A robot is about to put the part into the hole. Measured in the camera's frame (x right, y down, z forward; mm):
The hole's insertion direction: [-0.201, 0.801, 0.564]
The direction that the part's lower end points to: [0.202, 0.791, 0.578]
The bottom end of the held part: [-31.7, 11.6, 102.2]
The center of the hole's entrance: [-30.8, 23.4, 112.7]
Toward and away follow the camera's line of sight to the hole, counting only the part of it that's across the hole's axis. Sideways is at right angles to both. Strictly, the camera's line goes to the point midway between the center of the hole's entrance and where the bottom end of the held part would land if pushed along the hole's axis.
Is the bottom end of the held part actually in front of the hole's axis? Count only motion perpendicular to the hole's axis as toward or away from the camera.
yes

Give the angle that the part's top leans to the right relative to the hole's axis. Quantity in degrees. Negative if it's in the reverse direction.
-23

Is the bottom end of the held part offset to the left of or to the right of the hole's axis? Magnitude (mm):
4.3 mm left
